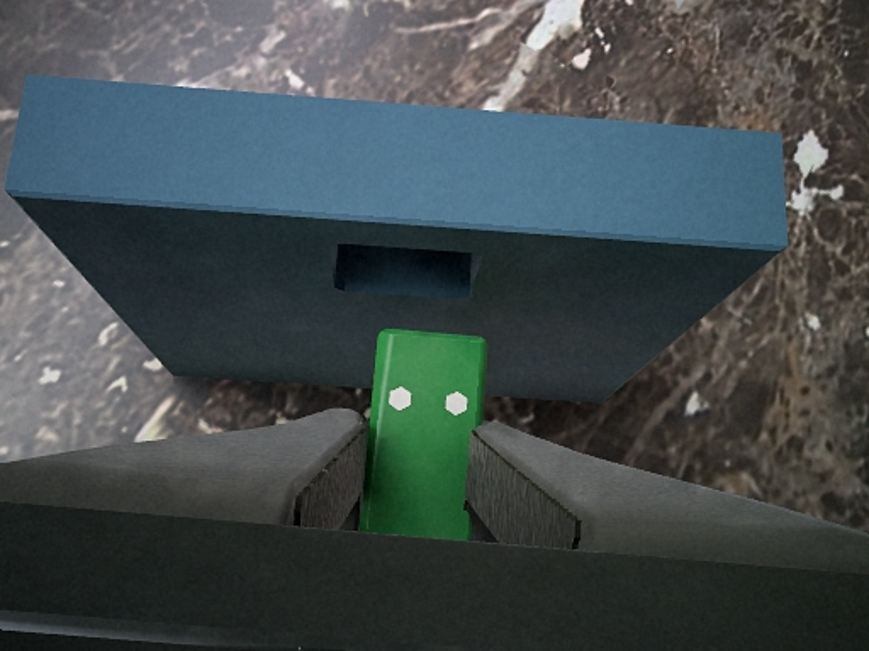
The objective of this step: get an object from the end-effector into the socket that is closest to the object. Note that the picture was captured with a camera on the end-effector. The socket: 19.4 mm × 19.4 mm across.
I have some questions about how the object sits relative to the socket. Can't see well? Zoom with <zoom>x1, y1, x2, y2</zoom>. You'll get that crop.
<zoom>180, 170, 620, 610</zoom>
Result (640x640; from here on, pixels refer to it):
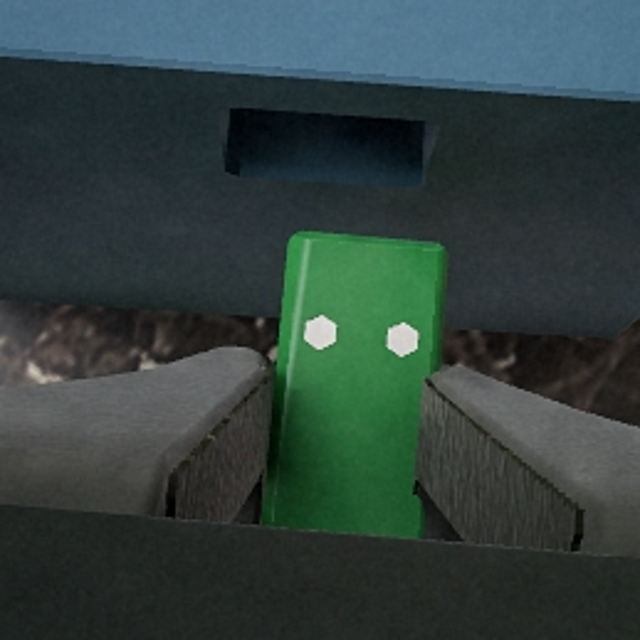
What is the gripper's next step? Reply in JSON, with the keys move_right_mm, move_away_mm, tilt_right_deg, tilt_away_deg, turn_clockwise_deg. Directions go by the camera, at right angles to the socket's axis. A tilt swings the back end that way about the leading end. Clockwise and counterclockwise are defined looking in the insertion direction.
{"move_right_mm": -4.2, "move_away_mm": -1.2, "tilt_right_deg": 2, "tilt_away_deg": -2, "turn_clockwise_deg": 1}
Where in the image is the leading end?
[366, 252]
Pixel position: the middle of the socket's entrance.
[326, 150]
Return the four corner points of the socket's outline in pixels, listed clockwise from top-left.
[216, 106], [442, 122], [420, 189], [225, 175]
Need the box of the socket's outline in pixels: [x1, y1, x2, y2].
[216, 106, 442, 189]
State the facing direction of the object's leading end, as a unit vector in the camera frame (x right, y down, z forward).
[0.08, -0.97, 0.25]
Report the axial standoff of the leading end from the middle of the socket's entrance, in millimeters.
9 mm
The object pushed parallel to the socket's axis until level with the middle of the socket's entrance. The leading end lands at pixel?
[371, 157]
